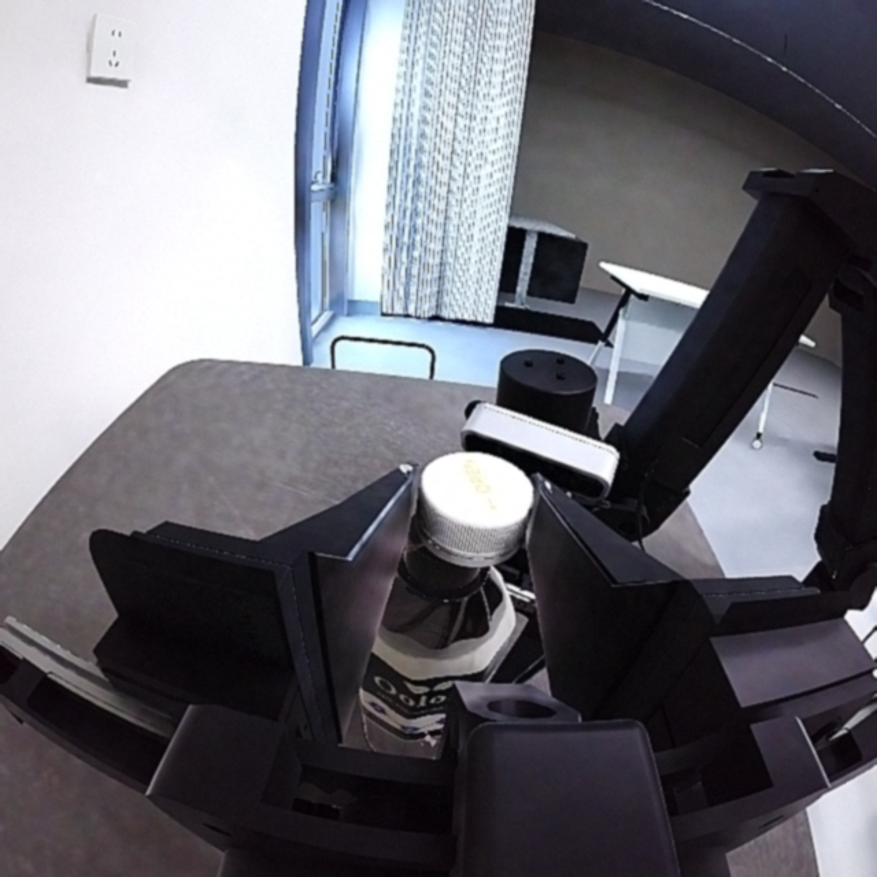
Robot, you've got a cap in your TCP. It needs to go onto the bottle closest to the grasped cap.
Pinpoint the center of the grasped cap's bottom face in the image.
(469, 526)

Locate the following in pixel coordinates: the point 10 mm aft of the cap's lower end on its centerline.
(475, 499)

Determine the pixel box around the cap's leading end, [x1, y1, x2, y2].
[415, 491, 522, 567]

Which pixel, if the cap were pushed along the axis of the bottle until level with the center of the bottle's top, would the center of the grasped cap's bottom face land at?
(464, 547)

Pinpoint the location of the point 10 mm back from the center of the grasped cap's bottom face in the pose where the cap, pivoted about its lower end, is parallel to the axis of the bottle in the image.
(476, 499)

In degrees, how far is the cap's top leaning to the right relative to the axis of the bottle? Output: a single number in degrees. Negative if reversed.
-1

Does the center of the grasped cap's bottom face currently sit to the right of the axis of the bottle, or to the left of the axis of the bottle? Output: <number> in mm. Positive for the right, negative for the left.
+5.9

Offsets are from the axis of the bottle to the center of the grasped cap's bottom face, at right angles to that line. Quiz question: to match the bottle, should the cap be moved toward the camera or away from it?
Away from it

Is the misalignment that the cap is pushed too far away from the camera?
No
